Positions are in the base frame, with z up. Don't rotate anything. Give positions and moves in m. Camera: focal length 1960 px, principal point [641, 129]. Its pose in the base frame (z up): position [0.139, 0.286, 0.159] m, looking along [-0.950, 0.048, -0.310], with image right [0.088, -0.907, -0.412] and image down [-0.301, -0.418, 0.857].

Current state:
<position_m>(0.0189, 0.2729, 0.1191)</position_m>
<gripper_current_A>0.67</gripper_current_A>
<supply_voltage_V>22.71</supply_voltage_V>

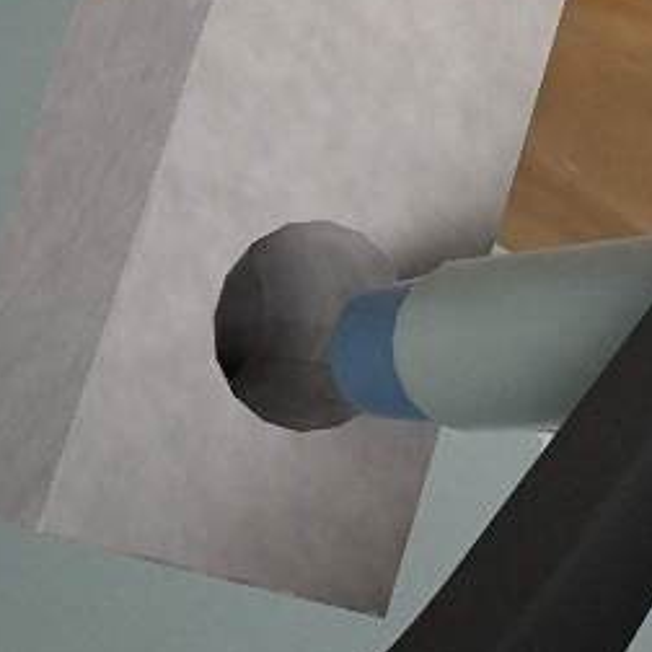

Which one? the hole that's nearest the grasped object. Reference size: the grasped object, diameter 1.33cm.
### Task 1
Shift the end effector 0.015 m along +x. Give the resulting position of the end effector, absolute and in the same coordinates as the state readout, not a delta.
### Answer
(0.0339, 0.2729, 0.1191)

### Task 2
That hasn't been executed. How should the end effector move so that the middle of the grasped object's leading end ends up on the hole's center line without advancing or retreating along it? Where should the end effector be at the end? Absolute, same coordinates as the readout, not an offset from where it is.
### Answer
(0.0204, 0.2753, 0.1186)

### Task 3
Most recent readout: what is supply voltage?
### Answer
22.71 V
